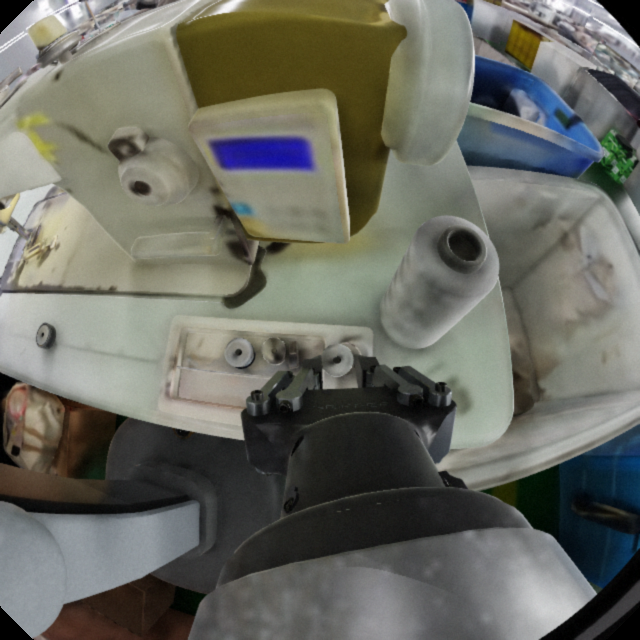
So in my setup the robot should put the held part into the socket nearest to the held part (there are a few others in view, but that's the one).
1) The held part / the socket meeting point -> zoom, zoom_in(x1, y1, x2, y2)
zoom_in(270, 320, 370, 420)
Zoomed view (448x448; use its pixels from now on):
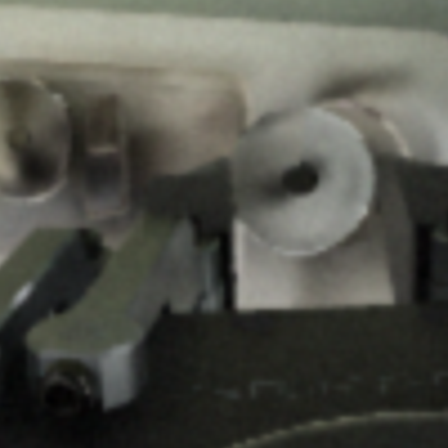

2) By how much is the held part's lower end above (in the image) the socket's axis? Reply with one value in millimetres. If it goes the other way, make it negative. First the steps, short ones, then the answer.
Bottom at x=297, y=184, socket at x=337, y=172
Gap along the axis ≈ 1.9 mm
Pushed straight in, it lands at x=297, y=186
Its miss has a component of 13.5 px toward the bottom of the picture
Scale that way ≈ 5.34 px/mm
Offset = 13.5 / 5.34 = 2.5 mm
So: -2.5

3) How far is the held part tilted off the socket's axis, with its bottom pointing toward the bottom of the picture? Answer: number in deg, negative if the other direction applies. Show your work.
Bottom at x=297, y=184
10 mm back along its center line: x=300, y=178
If it were straight, that would be at x=299, y=173
The difference has a component of 5.5 px toward the bottom of the picture
At about 5.62 px/mm, that's 5.5 / 5.62 = 1.0 mm
Its back end leans asin(1.0 / 10) = 6° that way, so its bottom points toward the top of the picture
So: -6

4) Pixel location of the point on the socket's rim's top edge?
x=335, y=99

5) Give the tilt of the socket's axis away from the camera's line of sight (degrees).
12 degrees
